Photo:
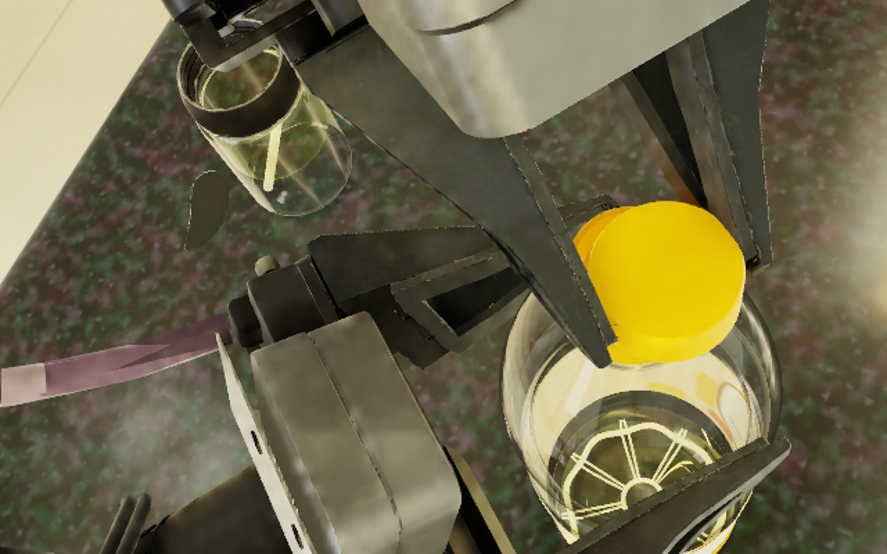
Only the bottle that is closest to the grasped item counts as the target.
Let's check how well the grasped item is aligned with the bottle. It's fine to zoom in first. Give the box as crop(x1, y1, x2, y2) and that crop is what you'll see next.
crop(520, 130, 840, 450)
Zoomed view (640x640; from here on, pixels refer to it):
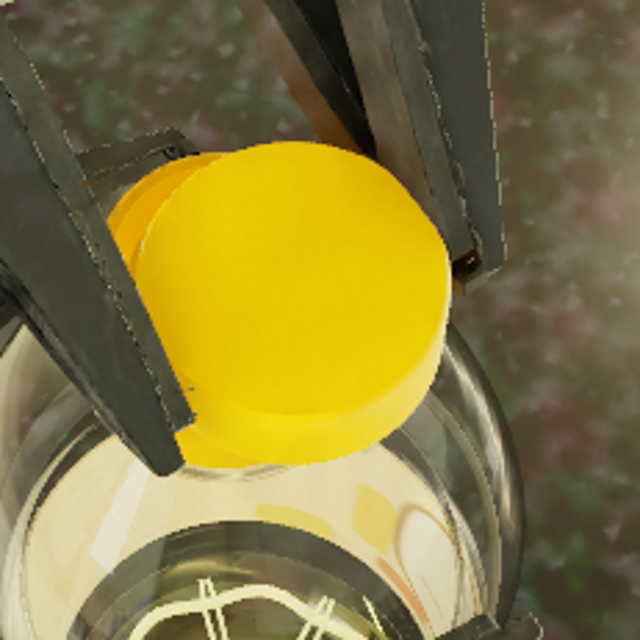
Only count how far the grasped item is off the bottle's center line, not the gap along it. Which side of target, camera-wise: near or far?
Near.
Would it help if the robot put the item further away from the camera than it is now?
Yes
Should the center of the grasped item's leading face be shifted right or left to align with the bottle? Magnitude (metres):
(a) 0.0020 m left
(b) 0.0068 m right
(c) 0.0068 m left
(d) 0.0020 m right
c
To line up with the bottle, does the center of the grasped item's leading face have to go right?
no
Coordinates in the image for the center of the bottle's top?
(218, 259)
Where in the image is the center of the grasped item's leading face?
(289, 325)
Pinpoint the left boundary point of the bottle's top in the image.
(95, 261)
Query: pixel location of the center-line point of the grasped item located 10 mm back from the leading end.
(290, 285)
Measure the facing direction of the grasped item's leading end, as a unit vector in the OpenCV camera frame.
[0.20, 0.39, 0.90]
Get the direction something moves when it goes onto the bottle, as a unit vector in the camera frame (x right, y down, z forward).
[0.20, 0.38, 0.90]
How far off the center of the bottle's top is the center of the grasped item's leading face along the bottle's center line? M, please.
0.0021 m
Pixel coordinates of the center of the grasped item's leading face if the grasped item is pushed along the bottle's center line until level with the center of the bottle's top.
(289, 333)
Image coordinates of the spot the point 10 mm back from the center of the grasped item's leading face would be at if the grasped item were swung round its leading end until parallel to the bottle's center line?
(290, 285)
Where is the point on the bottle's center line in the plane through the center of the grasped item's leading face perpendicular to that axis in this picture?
(218, 250)
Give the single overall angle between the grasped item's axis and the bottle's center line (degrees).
1°
